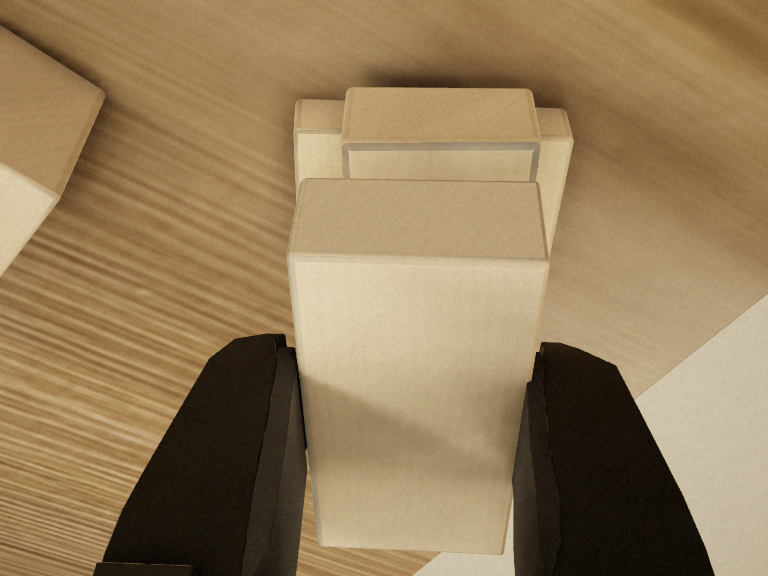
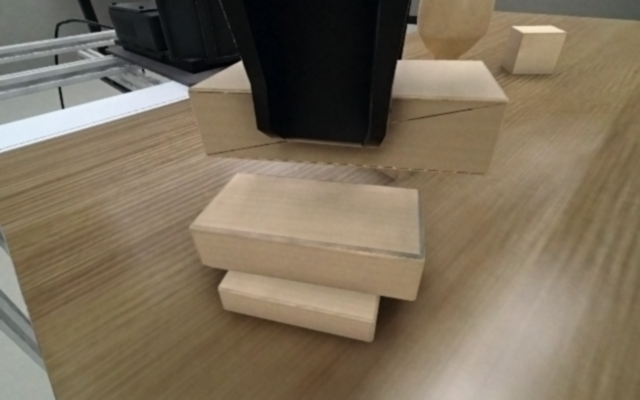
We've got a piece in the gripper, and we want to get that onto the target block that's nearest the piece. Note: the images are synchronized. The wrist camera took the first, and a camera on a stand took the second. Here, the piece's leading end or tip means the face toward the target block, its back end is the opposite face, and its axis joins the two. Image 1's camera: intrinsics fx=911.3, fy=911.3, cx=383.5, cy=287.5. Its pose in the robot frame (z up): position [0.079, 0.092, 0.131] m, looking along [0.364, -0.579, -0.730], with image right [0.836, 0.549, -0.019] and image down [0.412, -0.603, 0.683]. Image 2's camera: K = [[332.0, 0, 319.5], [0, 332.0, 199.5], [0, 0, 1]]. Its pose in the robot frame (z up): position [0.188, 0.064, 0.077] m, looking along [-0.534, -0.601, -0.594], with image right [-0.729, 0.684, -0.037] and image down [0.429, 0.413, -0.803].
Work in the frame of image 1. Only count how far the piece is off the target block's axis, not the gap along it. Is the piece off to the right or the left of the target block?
It's off to the left.

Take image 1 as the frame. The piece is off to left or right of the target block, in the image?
Left

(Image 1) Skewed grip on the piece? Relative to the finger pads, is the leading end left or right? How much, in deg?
left, 1°

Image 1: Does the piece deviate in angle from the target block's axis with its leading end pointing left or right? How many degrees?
right, 1°

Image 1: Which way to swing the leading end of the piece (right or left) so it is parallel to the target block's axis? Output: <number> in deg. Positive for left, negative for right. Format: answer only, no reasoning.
1

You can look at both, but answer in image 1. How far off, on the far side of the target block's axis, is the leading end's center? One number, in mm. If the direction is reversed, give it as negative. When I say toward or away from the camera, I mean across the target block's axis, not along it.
-9

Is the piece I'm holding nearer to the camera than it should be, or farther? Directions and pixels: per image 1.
It's nearer than it should be.

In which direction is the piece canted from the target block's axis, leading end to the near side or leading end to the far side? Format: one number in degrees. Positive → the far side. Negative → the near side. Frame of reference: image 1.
-1
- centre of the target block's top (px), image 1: [435, 295]
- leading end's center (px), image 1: [415, 346]
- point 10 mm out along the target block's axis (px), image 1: [436, 339]
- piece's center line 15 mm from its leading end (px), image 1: [413, 429]
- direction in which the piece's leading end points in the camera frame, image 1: [0.04, -0.69, 0.72]
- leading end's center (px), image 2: [345, 137]
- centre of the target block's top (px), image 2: [311, 206]
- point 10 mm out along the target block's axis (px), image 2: [309, 175]
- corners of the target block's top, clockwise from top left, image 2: [233, 169], [423, 187], [426, 259], [185, 227]
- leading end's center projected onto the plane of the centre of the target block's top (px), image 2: [344, 201]
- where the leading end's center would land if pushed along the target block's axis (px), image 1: [414, 255]

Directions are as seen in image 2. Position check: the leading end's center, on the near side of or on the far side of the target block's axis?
far side
